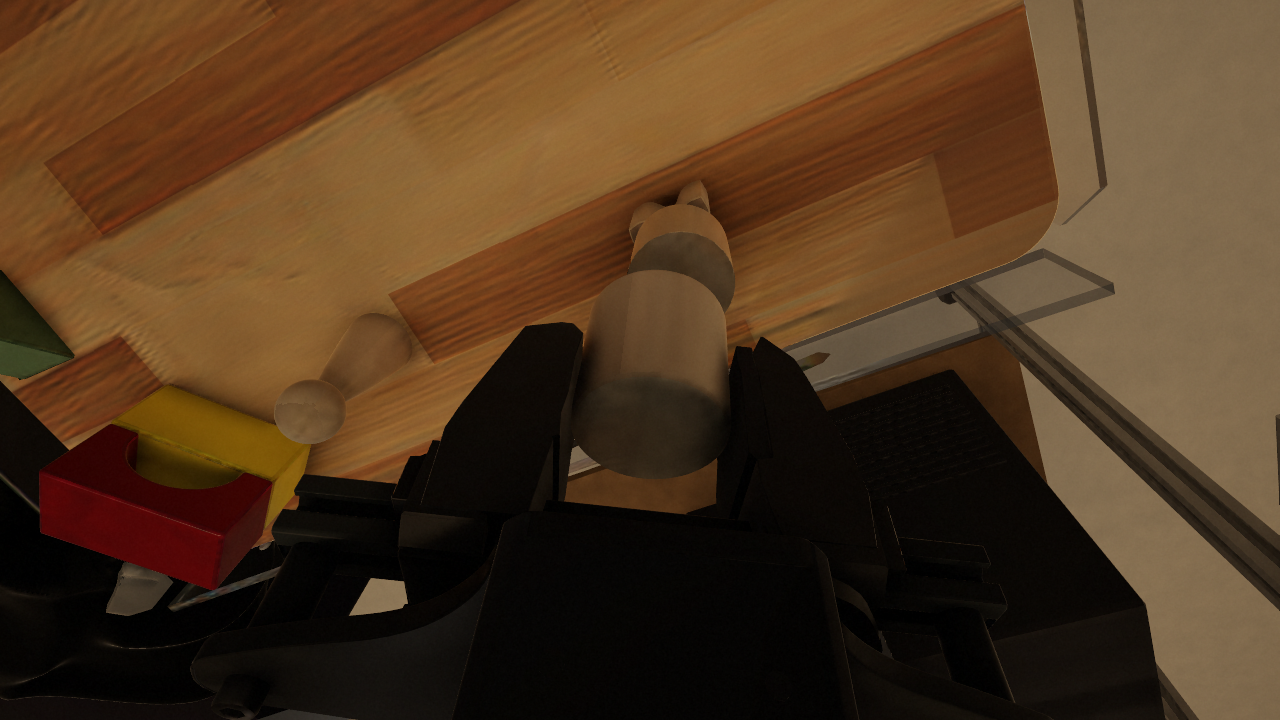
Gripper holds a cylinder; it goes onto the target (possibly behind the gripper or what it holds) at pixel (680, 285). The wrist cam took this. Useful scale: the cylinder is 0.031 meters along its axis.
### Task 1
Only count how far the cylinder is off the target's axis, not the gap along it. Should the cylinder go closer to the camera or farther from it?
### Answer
Farther

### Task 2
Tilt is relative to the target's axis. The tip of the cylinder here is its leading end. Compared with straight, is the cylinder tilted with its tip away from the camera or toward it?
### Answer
It's tilted with its tip toward the camera.

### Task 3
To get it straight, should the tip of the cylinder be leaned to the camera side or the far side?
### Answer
Lean it 16° to the far side.

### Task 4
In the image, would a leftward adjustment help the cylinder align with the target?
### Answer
No
